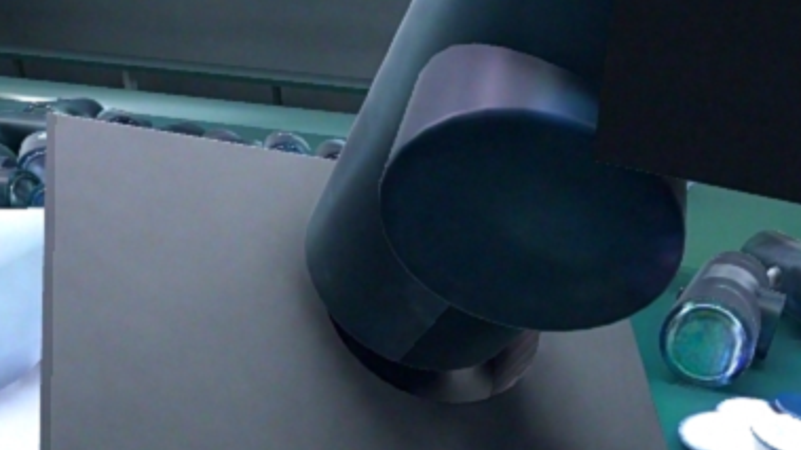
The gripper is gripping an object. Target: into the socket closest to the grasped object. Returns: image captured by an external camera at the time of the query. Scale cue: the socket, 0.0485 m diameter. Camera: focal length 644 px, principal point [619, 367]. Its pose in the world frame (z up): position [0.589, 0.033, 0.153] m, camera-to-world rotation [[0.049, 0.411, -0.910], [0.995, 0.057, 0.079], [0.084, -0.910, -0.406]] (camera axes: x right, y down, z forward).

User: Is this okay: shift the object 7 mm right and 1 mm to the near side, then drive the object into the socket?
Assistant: Not yet. Swing the object's tail end 3 degrees left, pivoting on its leading end. Then make that move, and push it straight in.
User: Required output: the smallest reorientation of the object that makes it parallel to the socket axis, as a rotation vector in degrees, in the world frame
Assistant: [3, 0, -2]
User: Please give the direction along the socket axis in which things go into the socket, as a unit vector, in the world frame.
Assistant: [-0.52, -0.47, -0.71]
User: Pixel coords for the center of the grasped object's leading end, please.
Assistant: [421, 272]
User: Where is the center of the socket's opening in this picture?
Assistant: [441, 299]
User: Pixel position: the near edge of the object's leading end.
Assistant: [365, 351]
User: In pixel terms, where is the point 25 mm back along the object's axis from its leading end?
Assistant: [473, 206]
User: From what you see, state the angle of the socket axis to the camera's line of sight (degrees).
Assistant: 36 degrees
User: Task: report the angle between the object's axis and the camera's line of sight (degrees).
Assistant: 39 degrees
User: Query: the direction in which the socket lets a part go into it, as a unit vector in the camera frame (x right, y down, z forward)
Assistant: [-0.55, 0.41, 0.73]
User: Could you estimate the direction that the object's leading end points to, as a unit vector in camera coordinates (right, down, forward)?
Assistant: [-0.60, 0.39, 0.70]
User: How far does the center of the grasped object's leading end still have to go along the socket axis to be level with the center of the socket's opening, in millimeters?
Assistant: 3 mm
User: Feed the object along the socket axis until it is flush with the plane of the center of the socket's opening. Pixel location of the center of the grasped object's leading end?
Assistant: [416, 280]
